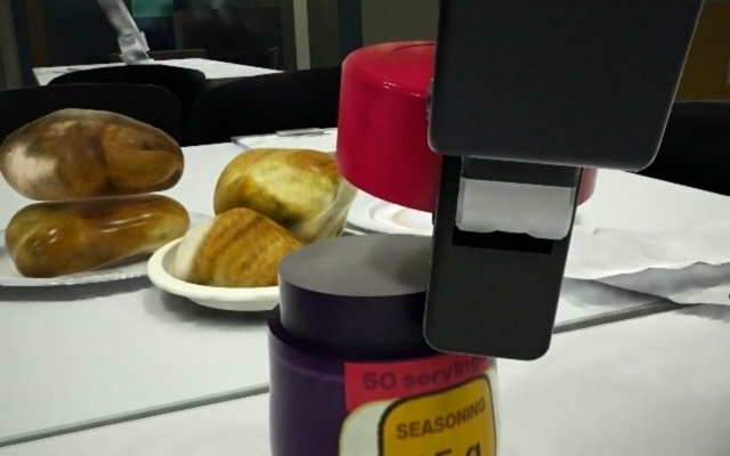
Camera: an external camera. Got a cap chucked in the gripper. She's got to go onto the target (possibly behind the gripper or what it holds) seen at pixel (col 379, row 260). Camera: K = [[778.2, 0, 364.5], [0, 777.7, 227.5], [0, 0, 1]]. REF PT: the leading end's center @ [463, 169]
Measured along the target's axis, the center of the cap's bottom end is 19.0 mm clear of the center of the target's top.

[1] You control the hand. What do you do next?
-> Swing the cap's top 6° to the left and 8° further from the camera, pivoting on its leading end. Shift the cap 17.4 mm to the left and 1.4 mm further from the camera. Then slide it straight on.
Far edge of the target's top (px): [383, 233]
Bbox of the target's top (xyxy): [278, 233, 481, 295]
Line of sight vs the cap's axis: 71°
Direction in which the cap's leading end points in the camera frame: [-0.06, 0.91, 0.40]
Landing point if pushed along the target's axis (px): [463, 261]
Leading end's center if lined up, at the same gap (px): [375, 170]
